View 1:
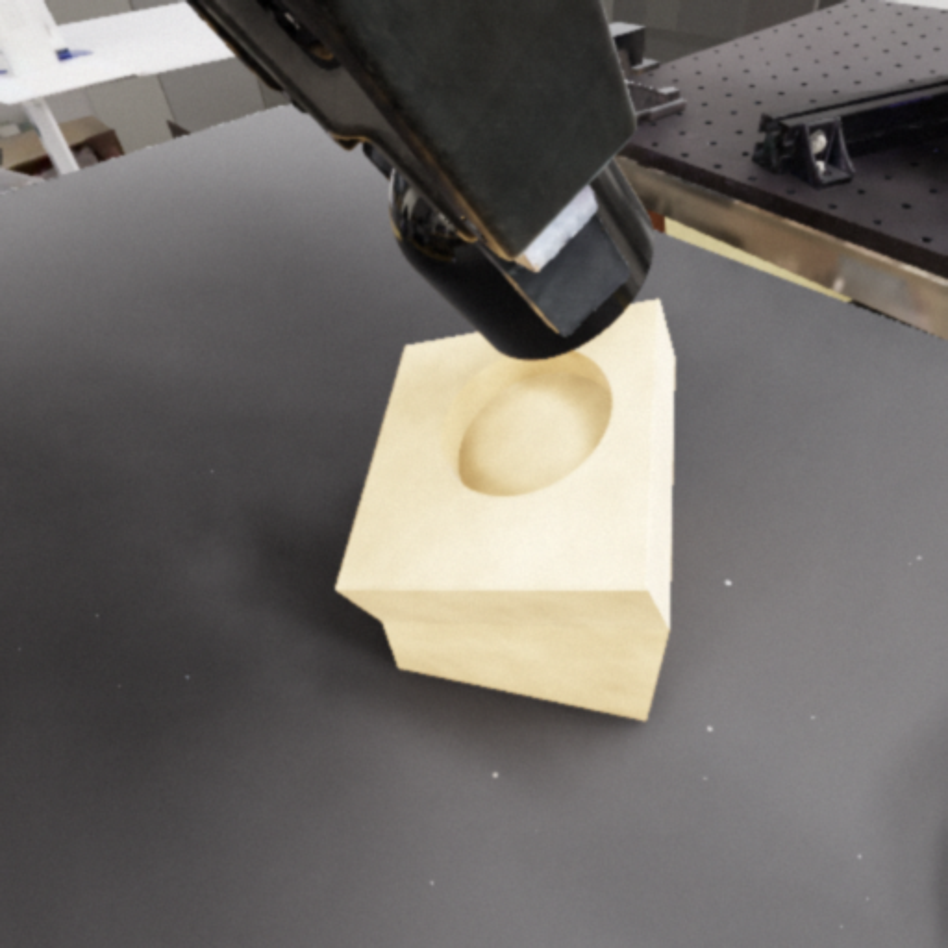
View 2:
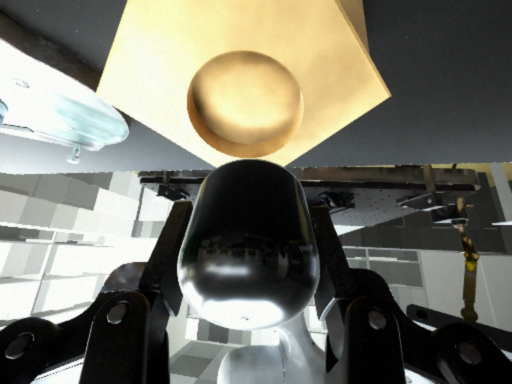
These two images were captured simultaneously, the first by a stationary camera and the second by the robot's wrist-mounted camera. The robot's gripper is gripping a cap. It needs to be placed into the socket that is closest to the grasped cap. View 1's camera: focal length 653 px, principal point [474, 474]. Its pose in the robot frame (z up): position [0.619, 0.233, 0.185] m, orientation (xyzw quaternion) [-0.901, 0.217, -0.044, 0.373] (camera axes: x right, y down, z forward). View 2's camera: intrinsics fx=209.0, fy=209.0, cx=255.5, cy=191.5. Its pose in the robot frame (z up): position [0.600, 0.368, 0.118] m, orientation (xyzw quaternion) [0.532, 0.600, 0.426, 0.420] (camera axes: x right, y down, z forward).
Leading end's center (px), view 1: [560, 274]
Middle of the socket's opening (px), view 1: [522, 417]
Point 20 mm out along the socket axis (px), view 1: [497, 375]
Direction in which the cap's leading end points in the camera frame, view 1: [0.56, 0.36, 0.74]
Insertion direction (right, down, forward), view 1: [0.40, 0.52, 0.76]
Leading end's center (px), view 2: [251, 204]
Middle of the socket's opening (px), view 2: [245, 116]
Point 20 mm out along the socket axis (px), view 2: [243, 142]
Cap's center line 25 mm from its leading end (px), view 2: [250, 245]
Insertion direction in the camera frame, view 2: [0.02, -0.79, 0.61]
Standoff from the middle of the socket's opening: 30.8 mm
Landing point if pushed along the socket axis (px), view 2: [253, 161]
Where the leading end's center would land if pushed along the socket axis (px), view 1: [590, 349]
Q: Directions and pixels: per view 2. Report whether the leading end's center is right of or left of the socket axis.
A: Right
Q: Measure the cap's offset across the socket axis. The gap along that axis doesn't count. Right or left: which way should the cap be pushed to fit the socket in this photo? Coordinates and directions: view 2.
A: It should be pushed to the left.
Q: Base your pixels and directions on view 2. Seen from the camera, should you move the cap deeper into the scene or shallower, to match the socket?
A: Shallower
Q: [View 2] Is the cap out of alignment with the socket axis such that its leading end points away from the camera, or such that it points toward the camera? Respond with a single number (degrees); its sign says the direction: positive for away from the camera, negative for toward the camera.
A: +13
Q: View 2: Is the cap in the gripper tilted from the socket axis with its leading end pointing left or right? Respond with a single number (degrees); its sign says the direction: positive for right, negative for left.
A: +1
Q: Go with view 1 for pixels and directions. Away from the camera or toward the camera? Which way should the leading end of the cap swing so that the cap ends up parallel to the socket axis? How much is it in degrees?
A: 4° toward
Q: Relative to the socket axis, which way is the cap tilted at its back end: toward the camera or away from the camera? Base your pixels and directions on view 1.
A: Toward
